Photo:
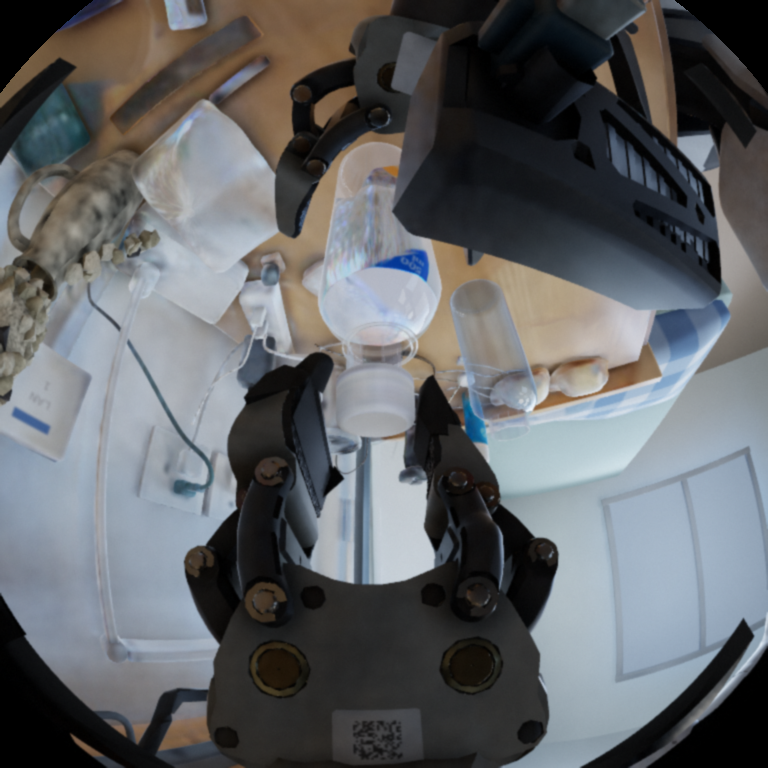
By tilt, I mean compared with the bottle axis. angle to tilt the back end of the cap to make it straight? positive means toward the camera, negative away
+2°

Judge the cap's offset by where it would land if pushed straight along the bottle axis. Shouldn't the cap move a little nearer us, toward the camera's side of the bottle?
No
